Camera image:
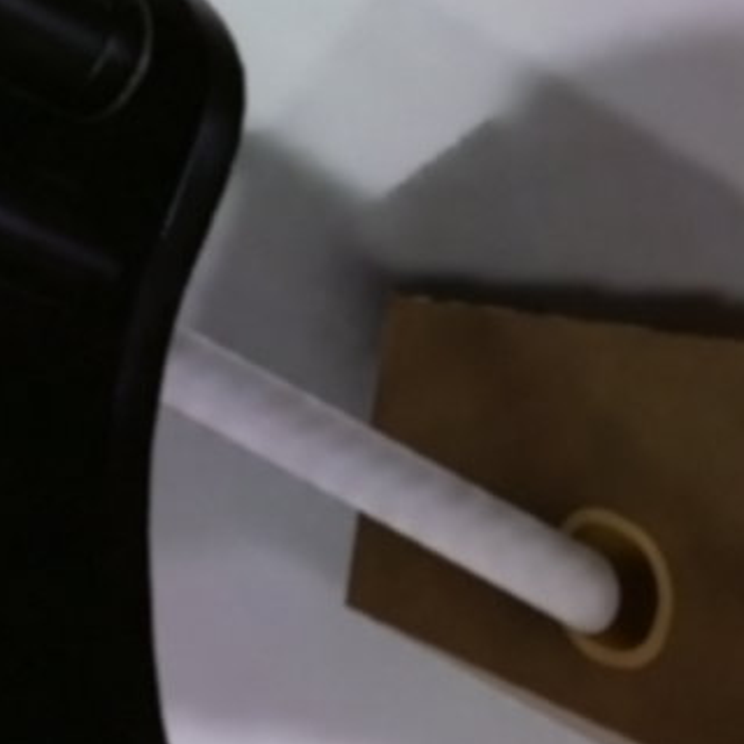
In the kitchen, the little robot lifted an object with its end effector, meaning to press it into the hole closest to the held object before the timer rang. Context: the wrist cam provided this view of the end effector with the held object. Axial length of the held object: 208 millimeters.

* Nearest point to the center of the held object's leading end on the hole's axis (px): [603, 582]
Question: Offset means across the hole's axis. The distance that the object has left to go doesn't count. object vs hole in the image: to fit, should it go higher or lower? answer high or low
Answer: high
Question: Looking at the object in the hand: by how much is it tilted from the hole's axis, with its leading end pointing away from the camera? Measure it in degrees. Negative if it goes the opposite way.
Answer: 0
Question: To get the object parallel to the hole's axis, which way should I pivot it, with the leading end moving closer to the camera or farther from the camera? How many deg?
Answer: 0 degrees
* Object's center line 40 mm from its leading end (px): [263, 414]
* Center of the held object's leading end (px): [586, 589]
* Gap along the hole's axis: 0.5 mm
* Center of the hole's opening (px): [607, 584]
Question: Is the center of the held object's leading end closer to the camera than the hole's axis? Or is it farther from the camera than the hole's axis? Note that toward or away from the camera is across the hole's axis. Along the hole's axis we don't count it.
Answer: Farther
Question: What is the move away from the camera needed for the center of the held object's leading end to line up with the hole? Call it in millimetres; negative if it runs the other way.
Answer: -1.7
